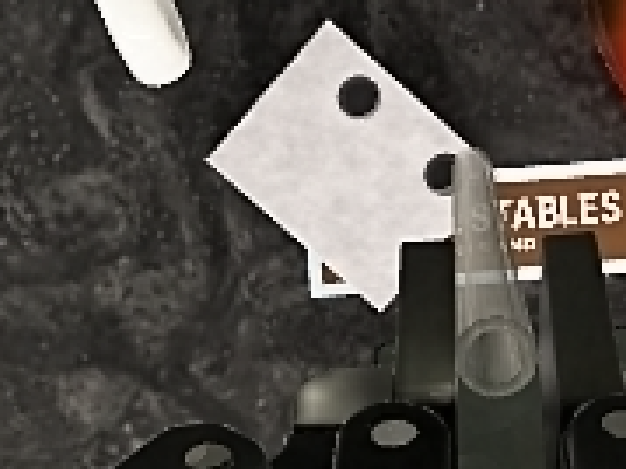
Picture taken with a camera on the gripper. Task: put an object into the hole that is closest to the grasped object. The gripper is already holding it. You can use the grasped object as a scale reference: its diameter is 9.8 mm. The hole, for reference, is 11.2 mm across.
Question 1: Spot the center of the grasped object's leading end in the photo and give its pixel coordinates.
[471, 166]
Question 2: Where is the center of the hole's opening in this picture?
[445, 174]
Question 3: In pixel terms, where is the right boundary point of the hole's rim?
[467, 174]
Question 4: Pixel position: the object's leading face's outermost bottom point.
[471, 186]
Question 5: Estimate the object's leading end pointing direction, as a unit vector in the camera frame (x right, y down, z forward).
[0.08, -0.20, 0.98]
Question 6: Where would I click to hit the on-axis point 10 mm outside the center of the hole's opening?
[449, 177]
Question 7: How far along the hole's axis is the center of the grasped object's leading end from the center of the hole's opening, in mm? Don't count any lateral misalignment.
Can't tell exactly from nearly end-on: probably 0 to 37 mm. A look from the side would help.
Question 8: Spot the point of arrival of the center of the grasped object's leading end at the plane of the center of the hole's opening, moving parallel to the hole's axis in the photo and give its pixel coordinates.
[470, 166]
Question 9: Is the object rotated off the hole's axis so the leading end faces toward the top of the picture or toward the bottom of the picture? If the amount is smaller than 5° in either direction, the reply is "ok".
ok
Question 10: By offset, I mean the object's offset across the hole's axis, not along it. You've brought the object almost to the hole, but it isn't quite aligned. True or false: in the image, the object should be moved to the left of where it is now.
True
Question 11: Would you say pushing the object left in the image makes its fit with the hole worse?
No
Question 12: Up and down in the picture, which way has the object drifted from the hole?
Up
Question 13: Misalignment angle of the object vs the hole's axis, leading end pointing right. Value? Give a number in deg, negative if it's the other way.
5
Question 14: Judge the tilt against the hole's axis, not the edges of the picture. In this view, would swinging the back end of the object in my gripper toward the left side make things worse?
Yes
